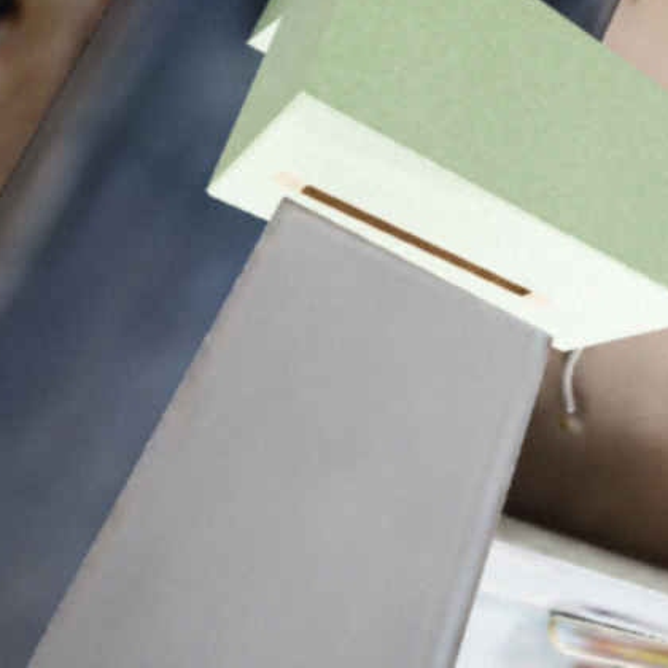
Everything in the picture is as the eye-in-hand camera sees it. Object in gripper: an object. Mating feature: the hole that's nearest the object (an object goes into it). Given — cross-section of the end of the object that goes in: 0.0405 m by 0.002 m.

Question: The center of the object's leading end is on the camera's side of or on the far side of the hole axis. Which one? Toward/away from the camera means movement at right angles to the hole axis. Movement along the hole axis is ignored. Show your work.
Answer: Leading end at (424, 265), hole at (424, 245)
Gap along the axis ≈ 10.4 mm
Pushed straight in, it lands at (442, 198)
Its miss has a component of 49.9 px towards the camera
Scale that way ≈ 2.98 px/mm
Offset = 49.9 / 2.98 = 16.7 mm
Answer: camera's side

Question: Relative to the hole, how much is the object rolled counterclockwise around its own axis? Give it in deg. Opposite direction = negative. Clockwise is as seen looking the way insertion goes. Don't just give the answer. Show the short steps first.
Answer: Across its leading end, its midline runs from (282, 197) to (553, 328)
Matched to the hole, that would run from (291, 186) to (538, 332)
So it's rolled about 11° counterclockwise
Answer: +11

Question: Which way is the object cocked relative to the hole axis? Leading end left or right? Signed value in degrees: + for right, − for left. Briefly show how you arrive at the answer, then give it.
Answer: Leading end at (424, 265)
30 mm back along its center line: (333, 495)
If it were straight, that would be at (363, 504)
The difference has a component of 31.4 px left
At about 8.92 px/mm, that's 31.4 / 8.92 = 3.5 mm
Its rear end leans asin(3.5 / 30) = 7° that way, so its leading end points right
Answer: +7
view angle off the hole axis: 66 degrees
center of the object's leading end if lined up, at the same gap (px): (408, 306)
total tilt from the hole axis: 7 degrees
